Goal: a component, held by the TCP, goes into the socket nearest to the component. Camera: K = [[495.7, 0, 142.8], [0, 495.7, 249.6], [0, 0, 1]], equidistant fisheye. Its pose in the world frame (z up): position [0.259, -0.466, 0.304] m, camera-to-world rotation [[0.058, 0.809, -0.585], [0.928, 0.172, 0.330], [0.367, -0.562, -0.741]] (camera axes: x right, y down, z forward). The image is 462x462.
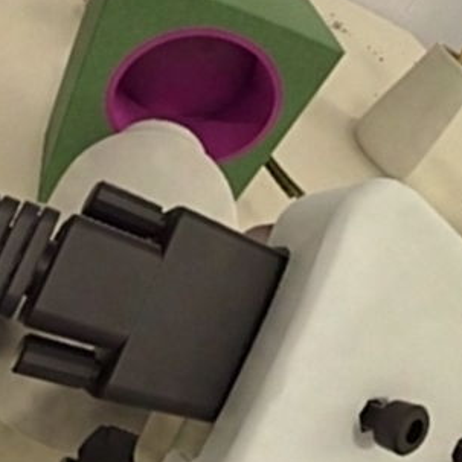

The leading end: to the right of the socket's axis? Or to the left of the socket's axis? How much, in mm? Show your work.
Leading end at [158, 159], socket at [195, 105]
Gap along the axis ≈ 9.1 mm
Pushed straight in, it lands at [157, 147]
Its miss has a component of 44.7 px to the left
Scale that way ≈ 2.06 px/mm
Offset = 44.7 / 2.06 = 21.7 mm
So: 21.7 mm left
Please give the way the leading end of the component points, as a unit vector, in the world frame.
[-0.97, 0.25, -0.06]
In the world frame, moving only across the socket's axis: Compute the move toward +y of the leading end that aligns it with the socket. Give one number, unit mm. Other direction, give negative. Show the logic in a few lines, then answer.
Move to the right ≈ 21.7 mm, along [0.00, 0.86, 0.52]
Move away from the viewer ≈ -22.4 mm, along [0.00, 0.52, -0.86]
y: 21.7 × 0.86 + -22.4 × 0.52 = 7.0 mm
So: 7.0
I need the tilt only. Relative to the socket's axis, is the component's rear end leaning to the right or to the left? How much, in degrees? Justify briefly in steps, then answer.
Leading end at [158, 159]
50 mm back along its center line: [142, 228]
If it were straight, that would be at [167, 241]
The difference has a component of 22.1 px to the left
At about 2.38 px/mm, that's 22.1 / 2.38 = 9.3 mm
Its rear end leans asin(9.3 / 50) = 11° that way, so its leading end points to the right
So: 11° left
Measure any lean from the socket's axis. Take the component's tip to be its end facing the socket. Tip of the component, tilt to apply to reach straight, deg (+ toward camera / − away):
11°
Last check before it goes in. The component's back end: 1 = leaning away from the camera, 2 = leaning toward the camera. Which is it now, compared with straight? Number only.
2
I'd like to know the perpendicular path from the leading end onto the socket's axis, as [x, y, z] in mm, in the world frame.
[0.0, 6.9, 30.4]
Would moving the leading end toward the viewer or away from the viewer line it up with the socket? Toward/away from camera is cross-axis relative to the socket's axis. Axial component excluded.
toward
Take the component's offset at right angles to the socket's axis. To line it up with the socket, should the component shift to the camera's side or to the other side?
the camera's side
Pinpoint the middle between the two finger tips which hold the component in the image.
[119, 329]
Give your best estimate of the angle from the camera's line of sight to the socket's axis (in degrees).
38
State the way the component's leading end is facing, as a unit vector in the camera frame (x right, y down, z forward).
[0.16, -0.70, 0.69]
